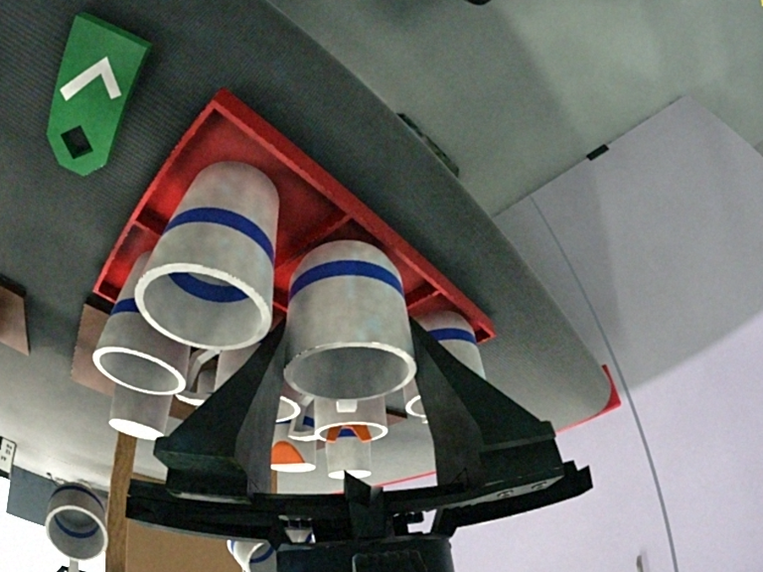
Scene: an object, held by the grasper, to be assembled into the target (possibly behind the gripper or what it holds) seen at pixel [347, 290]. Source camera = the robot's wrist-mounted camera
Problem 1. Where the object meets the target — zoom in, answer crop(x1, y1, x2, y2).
crop(160, 90, 550, 480)
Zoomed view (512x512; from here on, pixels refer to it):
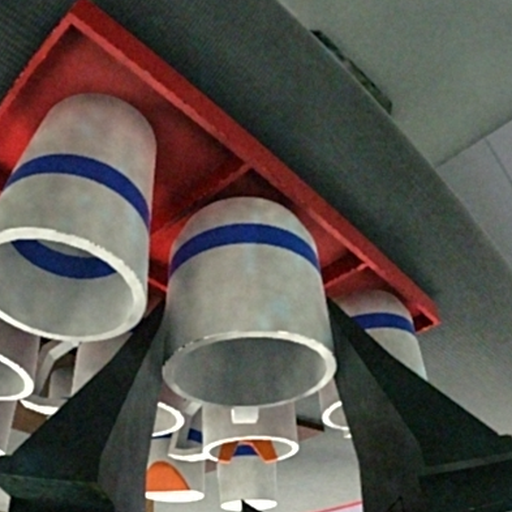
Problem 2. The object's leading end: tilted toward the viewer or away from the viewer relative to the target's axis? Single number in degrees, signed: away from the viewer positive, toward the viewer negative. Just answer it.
0.8
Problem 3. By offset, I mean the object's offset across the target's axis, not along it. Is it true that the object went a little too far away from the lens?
No
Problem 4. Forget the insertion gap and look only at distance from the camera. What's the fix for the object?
Move it away from the camera.
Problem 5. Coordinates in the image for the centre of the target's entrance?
x=246, y=263
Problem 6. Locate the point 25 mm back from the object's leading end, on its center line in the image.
x=245, y=293
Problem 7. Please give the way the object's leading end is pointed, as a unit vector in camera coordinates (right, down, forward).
[-0.10, -0.76, 0.64]
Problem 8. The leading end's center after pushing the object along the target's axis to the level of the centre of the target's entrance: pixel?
x=242, y=233
